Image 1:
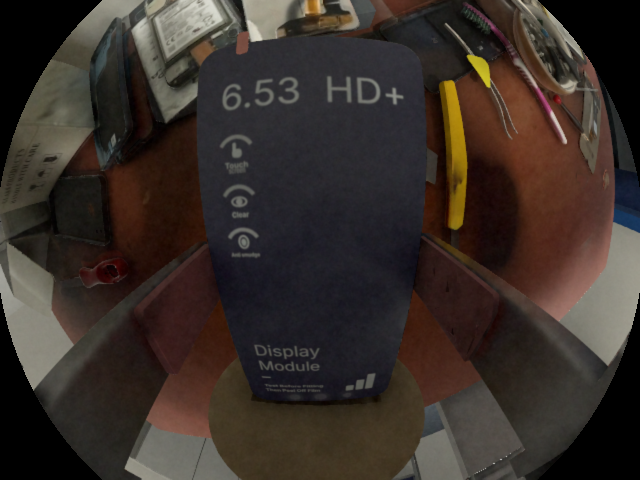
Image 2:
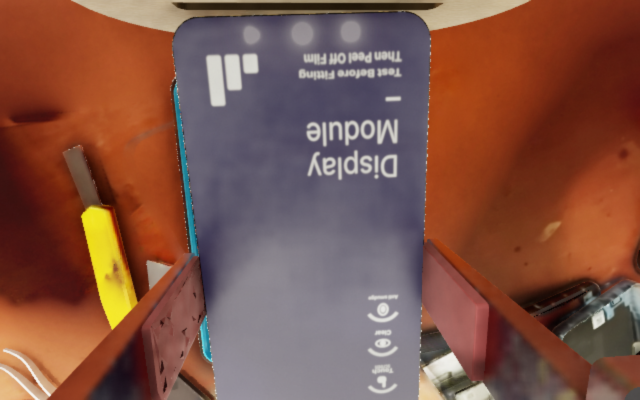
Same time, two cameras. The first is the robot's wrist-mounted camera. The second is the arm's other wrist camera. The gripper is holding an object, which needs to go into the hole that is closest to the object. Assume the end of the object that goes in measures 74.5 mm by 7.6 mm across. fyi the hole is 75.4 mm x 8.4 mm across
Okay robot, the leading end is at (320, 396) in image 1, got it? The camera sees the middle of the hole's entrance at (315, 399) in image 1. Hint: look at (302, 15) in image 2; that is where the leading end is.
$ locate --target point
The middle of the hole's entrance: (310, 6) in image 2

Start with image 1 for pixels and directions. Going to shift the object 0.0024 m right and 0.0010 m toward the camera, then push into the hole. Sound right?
No. That move goes the wrong way. Move the object 0.0024 m left and 0.0010 m toward the camera. Then guide it straight in.
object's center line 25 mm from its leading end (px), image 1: (319, 371)
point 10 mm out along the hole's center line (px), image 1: (315, 390)
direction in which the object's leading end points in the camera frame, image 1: [0.02, 0.95, 0.32]
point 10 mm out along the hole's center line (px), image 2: (311, 44)
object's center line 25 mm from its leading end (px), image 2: (306, 104)
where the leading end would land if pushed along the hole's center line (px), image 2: (302, 7)
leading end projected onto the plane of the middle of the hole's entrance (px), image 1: (320, 398)
